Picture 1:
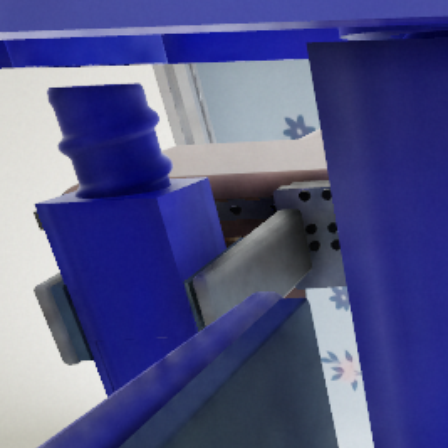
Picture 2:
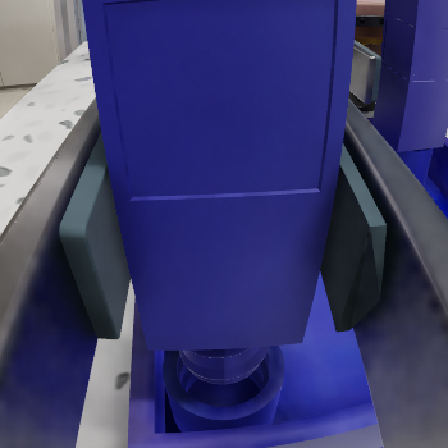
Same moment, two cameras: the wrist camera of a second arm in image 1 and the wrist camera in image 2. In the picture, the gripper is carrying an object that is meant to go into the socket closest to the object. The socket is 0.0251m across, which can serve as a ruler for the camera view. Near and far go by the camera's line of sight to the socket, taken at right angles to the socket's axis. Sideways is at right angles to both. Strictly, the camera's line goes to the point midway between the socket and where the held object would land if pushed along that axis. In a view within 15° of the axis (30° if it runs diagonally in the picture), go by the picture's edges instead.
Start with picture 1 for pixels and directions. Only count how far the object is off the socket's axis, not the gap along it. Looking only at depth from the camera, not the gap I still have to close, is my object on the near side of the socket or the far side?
It's on the near side.

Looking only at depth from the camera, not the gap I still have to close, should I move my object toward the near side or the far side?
Toward the far side.

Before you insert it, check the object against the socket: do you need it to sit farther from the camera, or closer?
Farther

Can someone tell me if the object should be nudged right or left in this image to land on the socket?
It should be nudged right.

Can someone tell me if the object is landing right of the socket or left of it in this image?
It's landing left of it.

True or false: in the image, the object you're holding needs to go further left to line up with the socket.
False
